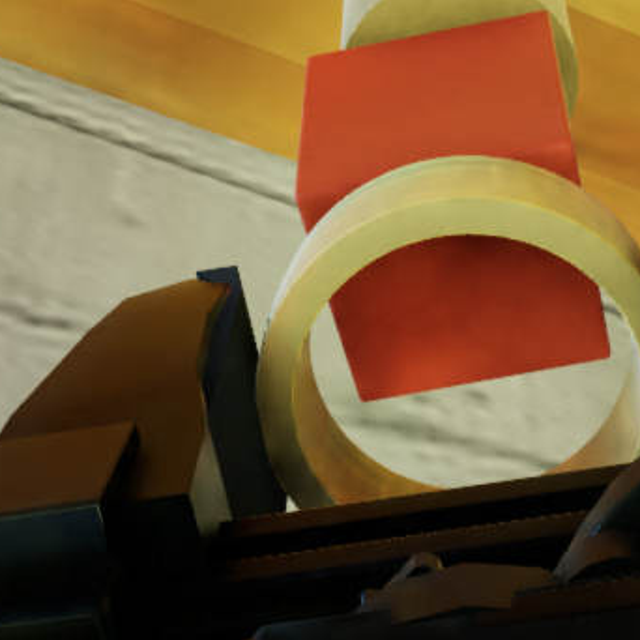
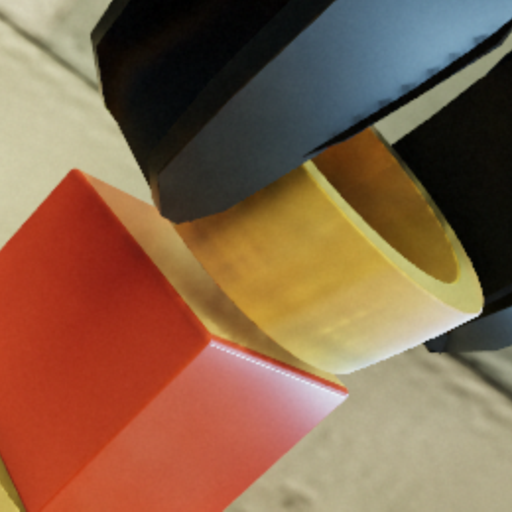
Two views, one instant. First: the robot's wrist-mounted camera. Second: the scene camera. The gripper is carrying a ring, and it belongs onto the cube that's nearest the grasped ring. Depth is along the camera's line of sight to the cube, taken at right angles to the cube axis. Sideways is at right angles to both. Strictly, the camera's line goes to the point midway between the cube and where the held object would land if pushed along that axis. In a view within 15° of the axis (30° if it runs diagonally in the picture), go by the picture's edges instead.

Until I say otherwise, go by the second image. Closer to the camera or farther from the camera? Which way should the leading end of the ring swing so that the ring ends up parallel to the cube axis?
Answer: closer
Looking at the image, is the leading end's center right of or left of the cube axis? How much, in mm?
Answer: 2.1 mm left
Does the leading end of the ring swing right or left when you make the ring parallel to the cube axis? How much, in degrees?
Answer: 13.2 degrees right
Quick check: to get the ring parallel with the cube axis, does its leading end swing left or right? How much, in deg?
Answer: 13.2 degrees right
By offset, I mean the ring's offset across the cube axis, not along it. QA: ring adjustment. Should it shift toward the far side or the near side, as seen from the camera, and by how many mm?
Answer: Near side, 1.0 mm
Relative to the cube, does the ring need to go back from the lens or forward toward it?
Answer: Forward toward the lens, 1.0 mm.
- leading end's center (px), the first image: [470, 345]
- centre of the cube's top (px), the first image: [460, 282]
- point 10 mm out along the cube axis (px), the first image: [463, 338]
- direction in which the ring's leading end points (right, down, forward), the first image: [-0.02, -0.36, 0.93]
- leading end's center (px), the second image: [239, 212]
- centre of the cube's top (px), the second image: [206, 273]
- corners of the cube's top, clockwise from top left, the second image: [71, 162], [203, 228], [355, 395], [211, 337]
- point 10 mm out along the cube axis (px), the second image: [263, 216]
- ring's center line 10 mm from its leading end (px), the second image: [311, 170]
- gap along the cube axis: 8.3 mm
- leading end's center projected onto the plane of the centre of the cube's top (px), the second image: [193, 259]
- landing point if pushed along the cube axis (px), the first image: [467, 298]
